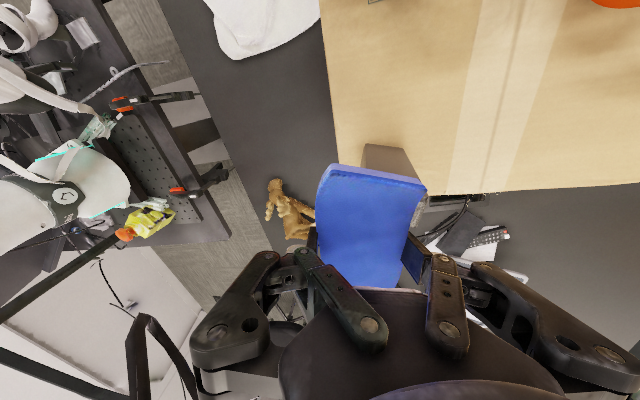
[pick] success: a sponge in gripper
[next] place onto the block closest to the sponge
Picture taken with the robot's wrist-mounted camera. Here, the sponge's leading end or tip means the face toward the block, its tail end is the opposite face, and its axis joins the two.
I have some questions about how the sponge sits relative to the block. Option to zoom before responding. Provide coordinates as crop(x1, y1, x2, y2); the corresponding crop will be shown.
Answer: crop(210, 60, 440, 290)
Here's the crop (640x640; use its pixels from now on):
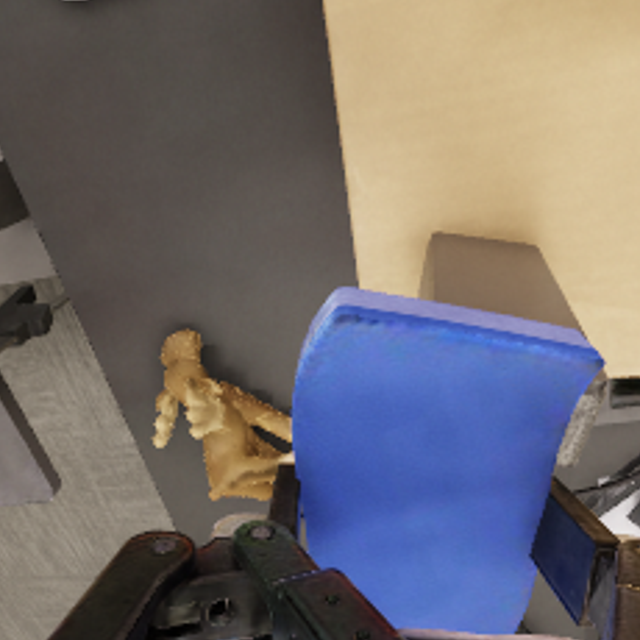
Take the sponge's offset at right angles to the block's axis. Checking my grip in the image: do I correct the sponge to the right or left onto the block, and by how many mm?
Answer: Right, 29 mm
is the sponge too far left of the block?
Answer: yes
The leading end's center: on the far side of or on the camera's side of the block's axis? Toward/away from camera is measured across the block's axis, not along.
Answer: far side
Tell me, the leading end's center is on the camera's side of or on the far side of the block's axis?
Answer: far side
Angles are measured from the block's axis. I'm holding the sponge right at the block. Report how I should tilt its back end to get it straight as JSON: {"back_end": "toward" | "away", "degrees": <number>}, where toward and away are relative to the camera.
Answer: {"back_end": "away", "degrees": 2.3}
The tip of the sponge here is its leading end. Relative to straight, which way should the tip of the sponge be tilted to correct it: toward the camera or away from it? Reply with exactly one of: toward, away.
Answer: toward
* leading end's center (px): (412, 479)
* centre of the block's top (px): (507, 415)
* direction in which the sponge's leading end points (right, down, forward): [0.04, -0.46, 0.89]
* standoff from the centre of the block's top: 12 mm
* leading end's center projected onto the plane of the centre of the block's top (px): (413, 455)
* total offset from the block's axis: 31 mm
